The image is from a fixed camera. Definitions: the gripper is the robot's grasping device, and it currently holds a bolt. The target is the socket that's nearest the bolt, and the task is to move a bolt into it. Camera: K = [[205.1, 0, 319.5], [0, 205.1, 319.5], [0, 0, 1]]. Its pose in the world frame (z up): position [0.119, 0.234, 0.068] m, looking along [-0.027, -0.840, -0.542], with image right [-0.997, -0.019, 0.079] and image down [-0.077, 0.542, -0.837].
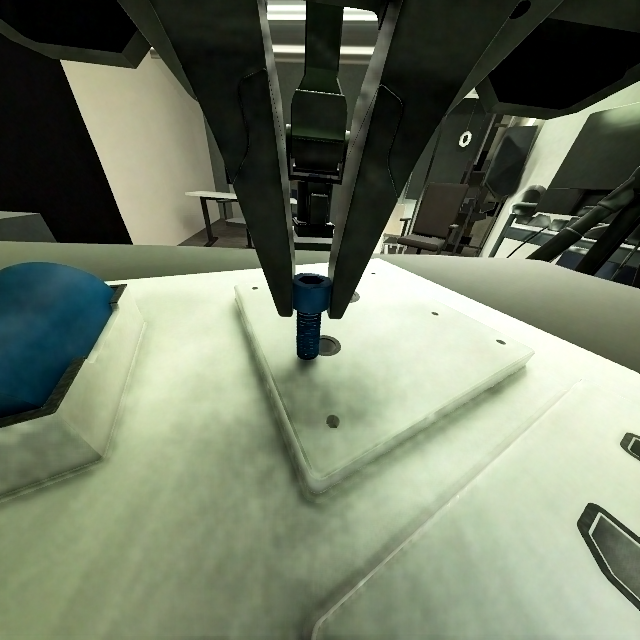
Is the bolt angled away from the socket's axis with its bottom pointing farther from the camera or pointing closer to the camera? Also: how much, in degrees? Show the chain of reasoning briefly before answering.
Bottom at (307, 353)
20 mm back along its center line: (310, 306)
If it were straight, that would be at (310, 306)
The difference has a component of 0.5 px farther from the camera
At about 1.53 px/mm, that's 0.5 / 1.53 = 0.3 mm
Its back end leans asin(0.3 / 20) = 1° that way, so its bottom points closer to the camera
So: 1° closer

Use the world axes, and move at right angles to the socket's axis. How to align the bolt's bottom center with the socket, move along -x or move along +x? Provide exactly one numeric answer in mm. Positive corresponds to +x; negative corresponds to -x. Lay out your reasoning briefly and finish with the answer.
Move right ≈ 6.4 mm, along [-1.00, 0.03, 0.00]
Move farther from the camera ≈ 6.7 mm, along [-0.03, -1.00, 0.00]
x: 6.4 × -1.0 + 6.7 × -0.03 = -6.6 mm
So: -6.6

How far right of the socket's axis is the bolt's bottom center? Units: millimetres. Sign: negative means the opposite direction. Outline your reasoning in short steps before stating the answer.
Bottom at (307, 353), socket at (324, 344)
Gap along the axis ≈ 0.7 mm
Pushed straight in, it lands at (307, 354)
Its miss has a component of 16.5 px left
Scale that way ≈ 2.58 px/mm
Offset = 16.5 / 2.58 = 6.4 mm
So: -6.4

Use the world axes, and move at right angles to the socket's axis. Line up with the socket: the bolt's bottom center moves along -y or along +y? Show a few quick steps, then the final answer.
Move right ≈ 6.4 mm, along [-1.00, 0.03, 0.00]
Move farther from the camera ≈ 6.7 mm, along [-0.03, -1.00, 0.00]
y: 6.4 × 0.03 + 6.7 × -1.0 = -6.5 mm
So: -y

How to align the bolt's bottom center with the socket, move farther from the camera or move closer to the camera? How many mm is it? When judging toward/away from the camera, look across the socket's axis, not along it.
6.7 mm farther

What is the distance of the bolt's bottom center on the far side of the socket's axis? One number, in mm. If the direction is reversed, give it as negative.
-6.7

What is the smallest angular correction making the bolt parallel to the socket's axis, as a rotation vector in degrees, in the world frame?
[-1, 0, 0]

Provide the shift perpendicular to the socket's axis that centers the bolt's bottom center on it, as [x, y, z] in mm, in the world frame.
[-6.6, -6.5, 0.0]

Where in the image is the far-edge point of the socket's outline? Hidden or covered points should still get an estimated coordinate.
(325, 338)

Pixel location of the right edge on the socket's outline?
(335, 345)

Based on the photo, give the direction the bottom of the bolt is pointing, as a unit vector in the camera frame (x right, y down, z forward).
[-0.08, 0.85, 0.53]

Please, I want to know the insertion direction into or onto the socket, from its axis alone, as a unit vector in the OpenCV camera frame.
[-0.08, 0.84, 0.54]

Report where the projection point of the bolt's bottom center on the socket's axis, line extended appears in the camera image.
(325, 343)
